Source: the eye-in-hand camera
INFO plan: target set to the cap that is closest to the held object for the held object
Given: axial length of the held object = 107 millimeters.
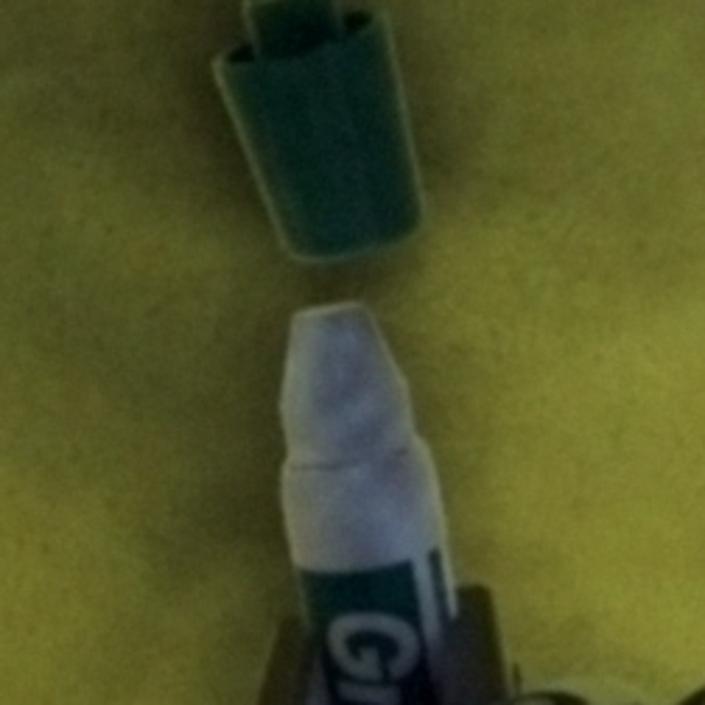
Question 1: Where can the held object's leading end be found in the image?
[328, 308]
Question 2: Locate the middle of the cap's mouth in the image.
[355, 231]
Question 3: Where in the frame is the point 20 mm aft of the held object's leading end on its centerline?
[358, 481]
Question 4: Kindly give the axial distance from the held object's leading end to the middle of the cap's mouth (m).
0.0072
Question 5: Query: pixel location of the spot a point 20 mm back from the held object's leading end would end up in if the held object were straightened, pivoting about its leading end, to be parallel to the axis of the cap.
[375, 460]
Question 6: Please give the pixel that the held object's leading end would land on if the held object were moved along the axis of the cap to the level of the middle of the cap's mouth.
[310, 250]
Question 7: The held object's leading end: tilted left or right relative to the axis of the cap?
right
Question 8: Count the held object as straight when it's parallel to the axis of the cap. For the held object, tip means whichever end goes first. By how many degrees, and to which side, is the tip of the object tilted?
7° to the right
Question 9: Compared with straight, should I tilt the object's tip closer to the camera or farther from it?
Closer to the camera.
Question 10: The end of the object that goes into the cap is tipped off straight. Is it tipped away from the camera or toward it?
away
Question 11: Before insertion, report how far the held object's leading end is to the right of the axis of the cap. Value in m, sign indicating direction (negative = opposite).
-0.0053
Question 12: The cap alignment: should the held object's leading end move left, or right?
right
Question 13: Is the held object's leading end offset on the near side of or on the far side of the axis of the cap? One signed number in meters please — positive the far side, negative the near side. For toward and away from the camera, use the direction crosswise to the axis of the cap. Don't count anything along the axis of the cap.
-0.0016
